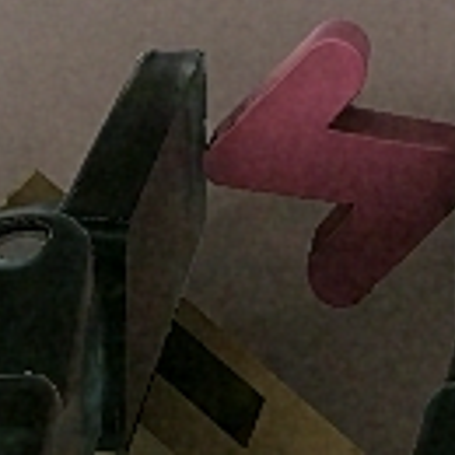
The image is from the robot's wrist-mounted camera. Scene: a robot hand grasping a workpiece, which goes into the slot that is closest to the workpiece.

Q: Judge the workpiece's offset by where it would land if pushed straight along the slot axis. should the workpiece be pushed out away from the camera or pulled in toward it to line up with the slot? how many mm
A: pulled in toward the camera, 8 mm

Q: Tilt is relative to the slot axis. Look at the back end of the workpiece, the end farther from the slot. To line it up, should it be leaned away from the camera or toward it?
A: Toward it

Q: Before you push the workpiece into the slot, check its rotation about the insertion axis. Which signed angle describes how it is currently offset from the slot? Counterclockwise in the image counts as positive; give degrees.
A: +3°

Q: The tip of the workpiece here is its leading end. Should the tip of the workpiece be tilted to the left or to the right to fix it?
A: The tip should be tilted to the right.

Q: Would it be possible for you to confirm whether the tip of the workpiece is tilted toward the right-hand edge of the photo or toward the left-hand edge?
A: It is tilted toward the left-hand edge.

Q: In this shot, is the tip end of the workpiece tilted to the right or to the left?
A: It's tilted to the left.
